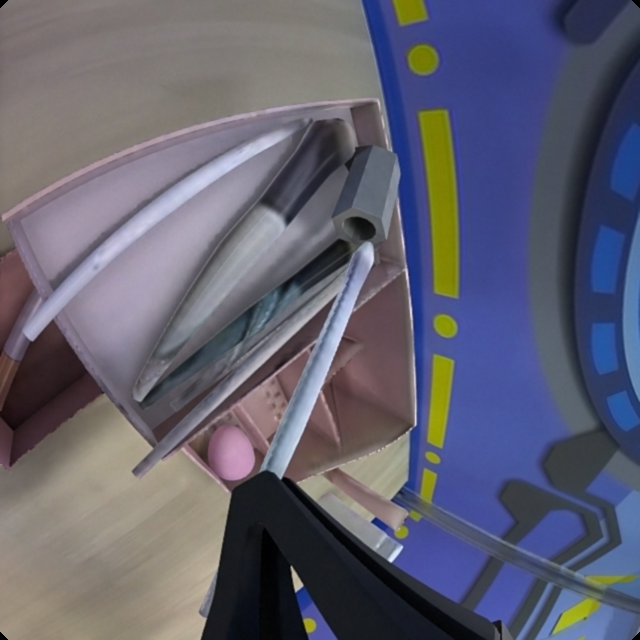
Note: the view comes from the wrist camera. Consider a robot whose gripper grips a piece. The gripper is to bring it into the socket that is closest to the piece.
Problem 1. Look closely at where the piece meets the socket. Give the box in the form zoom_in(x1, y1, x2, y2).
zoom_in(300, 210, 430, 340)
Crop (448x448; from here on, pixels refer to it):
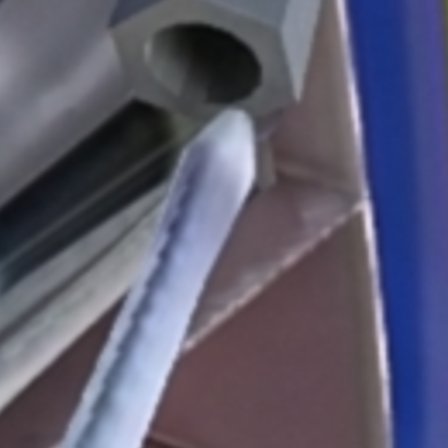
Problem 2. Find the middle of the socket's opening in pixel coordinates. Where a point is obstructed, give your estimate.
(203, 65)
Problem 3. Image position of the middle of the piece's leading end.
(236, 120)
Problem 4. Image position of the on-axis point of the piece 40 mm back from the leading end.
(121, 395)
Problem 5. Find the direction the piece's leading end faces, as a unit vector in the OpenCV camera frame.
[0.37, -0.82, 0.44]
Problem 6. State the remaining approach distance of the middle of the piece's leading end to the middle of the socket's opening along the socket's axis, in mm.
3.2 mm
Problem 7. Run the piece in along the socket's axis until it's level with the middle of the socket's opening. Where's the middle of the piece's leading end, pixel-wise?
(241, 101)
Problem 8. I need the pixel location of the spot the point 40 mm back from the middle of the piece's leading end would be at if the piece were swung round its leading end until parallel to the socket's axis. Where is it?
(154, 418)
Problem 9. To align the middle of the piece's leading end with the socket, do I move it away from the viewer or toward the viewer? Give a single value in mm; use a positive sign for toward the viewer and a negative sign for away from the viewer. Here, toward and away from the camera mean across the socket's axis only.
4.5
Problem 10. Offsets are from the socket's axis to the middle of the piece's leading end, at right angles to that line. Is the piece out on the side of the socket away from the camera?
Yes
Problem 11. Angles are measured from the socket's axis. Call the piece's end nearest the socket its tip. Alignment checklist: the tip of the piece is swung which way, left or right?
right
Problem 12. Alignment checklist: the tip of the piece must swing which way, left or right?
left
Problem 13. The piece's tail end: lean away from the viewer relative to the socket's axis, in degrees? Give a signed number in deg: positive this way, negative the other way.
-4
